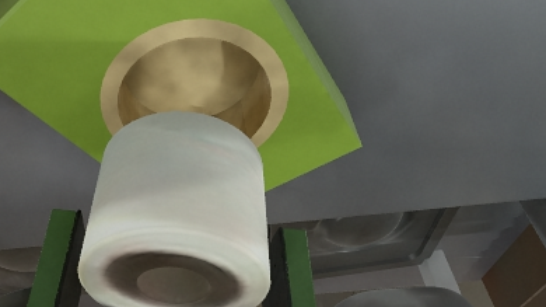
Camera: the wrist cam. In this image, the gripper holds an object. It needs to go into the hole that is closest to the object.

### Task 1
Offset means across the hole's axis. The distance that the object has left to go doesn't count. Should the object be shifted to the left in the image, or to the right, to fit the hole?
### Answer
It should be shifted to the right.
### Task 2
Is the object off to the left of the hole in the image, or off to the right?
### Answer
It's off to the left.
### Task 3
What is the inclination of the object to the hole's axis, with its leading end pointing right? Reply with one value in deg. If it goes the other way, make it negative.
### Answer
+5.4
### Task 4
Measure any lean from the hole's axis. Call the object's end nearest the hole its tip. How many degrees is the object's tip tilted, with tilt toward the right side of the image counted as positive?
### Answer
5.4°
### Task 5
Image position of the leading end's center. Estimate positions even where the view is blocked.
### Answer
(181, 173)
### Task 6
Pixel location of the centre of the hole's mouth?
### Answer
(194, 107)
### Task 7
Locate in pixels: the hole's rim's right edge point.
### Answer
(271, 101)
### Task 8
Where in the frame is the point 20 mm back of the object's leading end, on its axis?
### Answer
(178, 216)
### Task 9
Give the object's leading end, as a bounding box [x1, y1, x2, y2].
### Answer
[102, 109, 262, 221]
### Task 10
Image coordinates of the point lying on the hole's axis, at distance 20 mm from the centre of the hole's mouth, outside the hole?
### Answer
(197, 141)
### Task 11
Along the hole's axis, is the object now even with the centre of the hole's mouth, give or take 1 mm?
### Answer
no
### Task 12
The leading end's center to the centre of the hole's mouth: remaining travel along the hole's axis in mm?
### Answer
36.4 mm
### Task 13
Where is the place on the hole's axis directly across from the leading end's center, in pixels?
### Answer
(199, 173)
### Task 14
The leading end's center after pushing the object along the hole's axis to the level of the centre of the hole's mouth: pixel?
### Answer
(178, 106)
